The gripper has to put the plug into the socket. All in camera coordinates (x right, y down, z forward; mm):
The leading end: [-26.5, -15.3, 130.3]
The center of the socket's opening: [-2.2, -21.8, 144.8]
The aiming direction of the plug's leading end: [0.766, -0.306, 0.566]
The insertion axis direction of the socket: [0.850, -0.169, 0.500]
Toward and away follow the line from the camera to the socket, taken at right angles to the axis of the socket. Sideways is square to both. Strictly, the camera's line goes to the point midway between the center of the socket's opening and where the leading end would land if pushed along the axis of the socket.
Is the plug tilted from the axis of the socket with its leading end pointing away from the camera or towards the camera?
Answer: away
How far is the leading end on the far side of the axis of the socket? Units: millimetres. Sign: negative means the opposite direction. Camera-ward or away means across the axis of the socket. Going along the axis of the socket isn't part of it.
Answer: -0.3
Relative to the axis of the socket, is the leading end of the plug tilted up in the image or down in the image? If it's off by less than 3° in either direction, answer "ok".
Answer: up
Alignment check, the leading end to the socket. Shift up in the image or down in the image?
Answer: up
